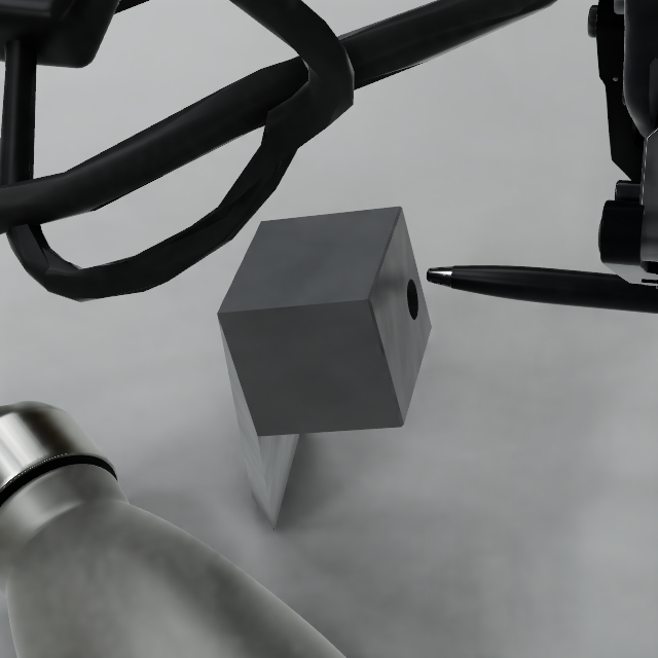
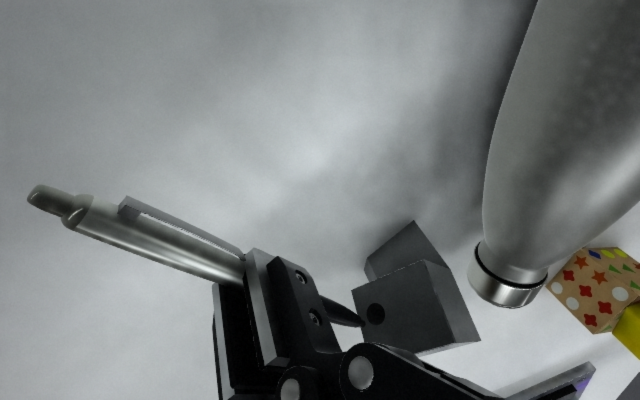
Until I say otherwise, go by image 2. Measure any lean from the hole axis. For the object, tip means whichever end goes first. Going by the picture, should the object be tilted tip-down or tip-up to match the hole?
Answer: tip-up

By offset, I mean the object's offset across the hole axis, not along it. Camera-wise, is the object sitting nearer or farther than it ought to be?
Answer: farther

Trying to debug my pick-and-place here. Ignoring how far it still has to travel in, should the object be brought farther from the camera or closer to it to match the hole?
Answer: Closer

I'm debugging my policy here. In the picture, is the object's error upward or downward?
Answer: Downward
